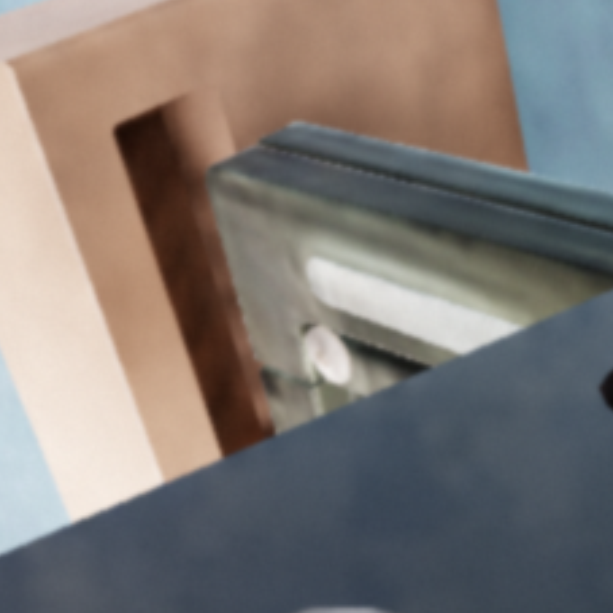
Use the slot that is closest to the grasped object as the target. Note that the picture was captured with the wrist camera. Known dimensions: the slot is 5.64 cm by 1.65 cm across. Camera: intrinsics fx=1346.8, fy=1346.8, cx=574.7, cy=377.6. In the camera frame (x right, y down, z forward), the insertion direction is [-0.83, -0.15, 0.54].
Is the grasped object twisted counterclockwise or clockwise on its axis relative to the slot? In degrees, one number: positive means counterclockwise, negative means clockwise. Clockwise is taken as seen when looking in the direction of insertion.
+1
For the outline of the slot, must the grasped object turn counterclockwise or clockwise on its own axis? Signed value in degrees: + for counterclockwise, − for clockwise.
-1
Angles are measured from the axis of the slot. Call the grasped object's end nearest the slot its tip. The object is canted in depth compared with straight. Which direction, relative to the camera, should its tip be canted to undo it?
Toward the camera
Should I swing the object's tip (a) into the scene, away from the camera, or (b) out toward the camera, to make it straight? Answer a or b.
b
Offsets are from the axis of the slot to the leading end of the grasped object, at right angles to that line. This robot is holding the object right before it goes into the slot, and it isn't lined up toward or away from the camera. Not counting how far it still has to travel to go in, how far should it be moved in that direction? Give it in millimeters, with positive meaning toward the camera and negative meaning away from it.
+7.8 mm
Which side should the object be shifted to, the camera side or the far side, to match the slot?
The camera side, 7.8 mm.
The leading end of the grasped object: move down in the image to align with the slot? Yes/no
no
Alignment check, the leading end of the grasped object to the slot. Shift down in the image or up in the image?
up
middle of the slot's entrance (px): [230, 312]
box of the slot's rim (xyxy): [110, 80, 326, 525]
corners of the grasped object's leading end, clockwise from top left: [196, 164], [297, 118], [384, 477], [302, 534]
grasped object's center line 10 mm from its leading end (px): [350, 356]
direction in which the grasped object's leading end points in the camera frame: [-0.76, -0.26, 0.60]
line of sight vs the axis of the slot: 43°
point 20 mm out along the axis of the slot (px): [344, 332]
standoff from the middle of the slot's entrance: 5.3 mm
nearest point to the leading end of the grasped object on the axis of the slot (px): [259, 317]
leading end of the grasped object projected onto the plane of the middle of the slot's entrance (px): [272, 332]
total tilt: 8°
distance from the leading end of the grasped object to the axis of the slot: 8.0 mm
